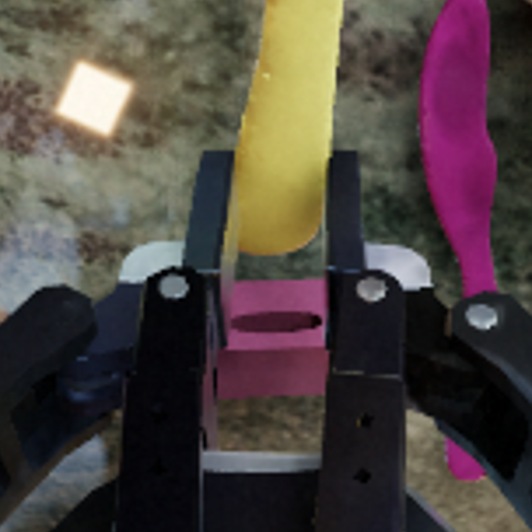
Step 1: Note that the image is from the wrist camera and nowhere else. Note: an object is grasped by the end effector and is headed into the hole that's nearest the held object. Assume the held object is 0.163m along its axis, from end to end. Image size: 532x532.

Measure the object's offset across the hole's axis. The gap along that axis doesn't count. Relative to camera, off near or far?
Far
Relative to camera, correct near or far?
Near
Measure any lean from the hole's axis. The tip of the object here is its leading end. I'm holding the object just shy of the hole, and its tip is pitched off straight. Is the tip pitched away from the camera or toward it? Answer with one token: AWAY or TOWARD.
AWAY
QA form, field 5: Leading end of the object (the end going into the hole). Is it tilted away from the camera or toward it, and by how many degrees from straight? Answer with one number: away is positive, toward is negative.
2°
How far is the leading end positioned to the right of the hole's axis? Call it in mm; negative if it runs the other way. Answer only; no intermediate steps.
-3.9
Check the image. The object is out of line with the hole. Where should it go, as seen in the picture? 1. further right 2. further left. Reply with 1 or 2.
1
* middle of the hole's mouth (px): (276, 322)
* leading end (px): (269, 251)
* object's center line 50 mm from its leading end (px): (278, 131)
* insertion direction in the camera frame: [0.00, 0.45, 0.89]
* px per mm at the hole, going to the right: 3.9
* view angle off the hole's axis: 25°
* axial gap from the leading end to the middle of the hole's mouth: 17.5 mm
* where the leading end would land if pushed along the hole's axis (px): (265, 284)
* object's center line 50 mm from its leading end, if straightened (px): (282, 125)
